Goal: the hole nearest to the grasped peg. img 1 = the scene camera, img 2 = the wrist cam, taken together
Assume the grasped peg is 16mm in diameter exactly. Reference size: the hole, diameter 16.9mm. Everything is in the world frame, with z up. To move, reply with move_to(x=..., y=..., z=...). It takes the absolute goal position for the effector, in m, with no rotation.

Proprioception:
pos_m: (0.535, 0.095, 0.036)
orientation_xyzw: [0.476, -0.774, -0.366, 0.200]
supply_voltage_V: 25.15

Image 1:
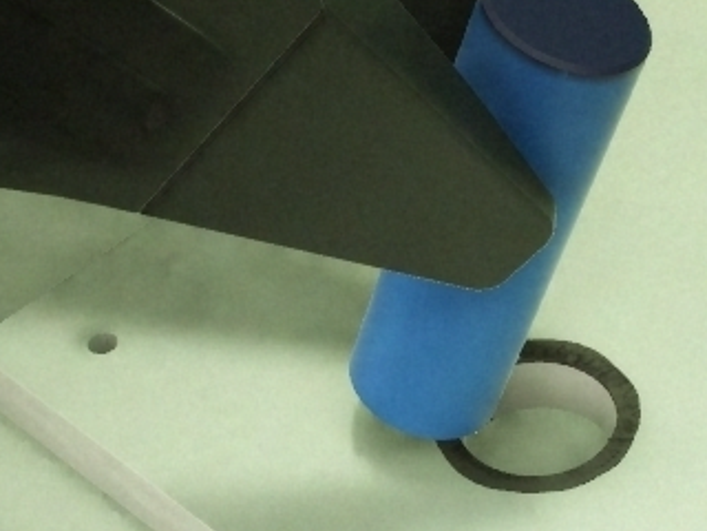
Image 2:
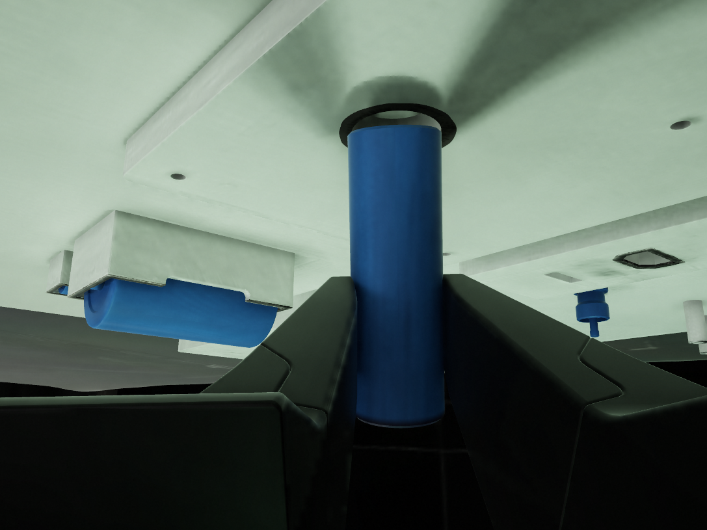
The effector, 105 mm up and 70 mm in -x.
move_to(x=0.465, y=0.095, z=0.141)
